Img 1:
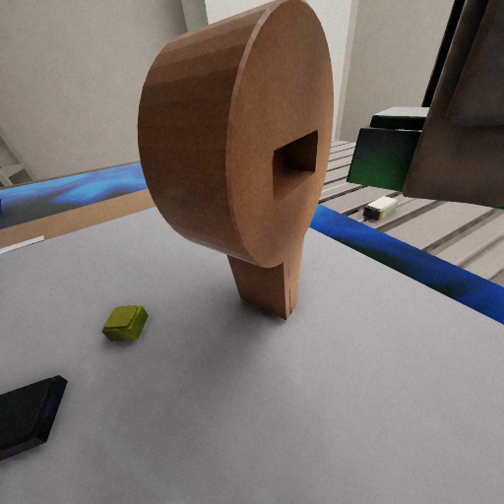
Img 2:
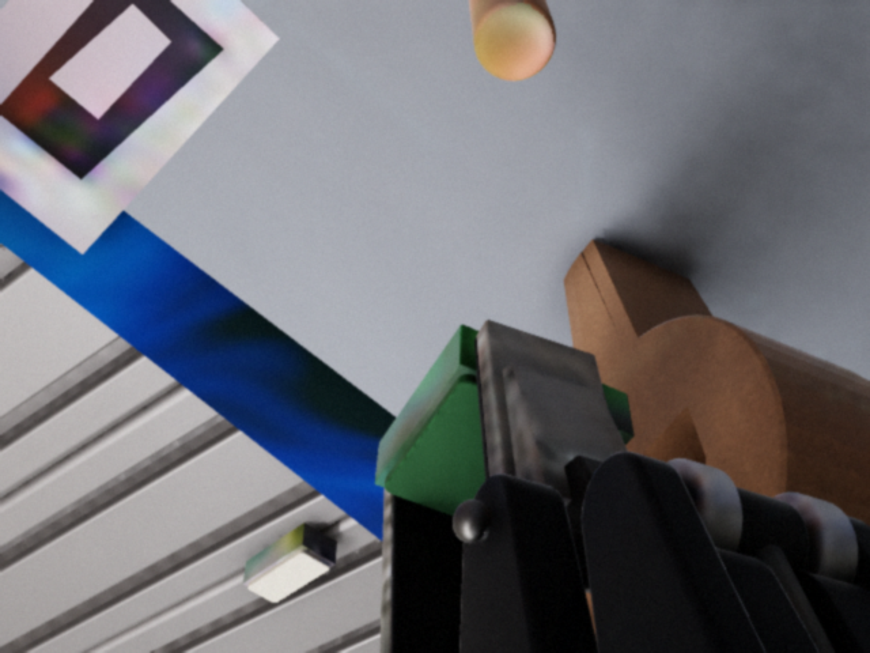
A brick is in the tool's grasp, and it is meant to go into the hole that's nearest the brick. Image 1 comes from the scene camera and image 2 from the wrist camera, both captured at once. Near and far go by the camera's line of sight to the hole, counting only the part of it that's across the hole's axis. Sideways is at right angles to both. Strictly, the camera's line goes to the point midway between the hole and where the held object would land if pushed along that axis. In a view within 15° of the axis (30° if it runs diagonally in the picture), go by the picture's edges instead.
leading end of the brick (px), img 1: (369, 139)
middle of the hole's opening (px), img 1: (298, 164)
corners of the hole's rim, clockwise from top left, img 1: (271, 151), (318, 128), (315, 171), (273, 206)
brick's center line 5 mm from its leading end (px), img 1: (393, 140)
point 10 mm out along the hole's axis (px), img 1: (328, 166)
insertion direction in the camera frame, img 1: [-0.83, -0.27, 0.49]
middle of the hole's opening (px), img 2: (642, 494)
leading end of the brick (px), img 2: (579, 474)
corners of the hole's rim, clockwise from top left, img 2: (687, 405), (710, 467), (599, 579), (586, 516)
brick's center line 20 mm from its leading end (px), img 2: (478, 435)
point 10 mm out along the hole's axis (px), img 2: (599, 480)
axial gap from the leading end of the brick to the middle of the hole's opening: 21.3 mm
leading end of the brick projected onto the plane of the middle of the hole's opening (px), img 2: (679, 506)
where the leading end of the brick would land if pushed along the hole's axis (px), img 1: (287, 138)

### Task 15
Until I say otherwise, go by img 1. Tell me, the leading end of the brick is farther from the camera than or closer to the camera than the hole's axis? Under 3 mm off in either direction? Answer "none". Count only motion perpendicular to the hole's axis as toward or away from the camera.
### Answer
closer

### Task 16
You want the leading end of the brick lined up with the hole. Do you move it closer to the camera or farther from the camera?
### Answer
farther

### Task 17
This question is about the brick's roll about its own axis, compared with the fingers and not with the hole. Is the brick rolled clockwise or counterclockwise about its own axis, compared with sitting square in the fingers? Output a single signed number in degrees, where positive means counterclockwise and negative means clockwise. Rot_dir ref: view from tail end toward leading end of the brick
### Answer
0

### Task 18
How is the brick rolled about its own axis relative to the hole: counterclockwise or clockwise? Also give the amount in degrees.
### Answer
2° clockwise

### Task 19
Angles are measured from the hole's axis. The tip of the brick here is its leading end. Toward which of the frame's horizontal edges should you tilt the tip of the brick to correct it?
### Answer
Toward the bottom edge

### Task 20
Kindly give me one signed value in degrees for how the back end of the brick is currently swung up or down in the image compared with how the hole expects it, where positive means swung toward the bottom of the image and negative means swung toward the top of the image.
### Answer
+4°

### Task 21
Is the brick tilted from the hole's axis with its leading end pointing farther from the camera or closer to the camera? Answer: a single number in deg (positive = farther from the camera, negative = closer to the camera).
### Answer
0
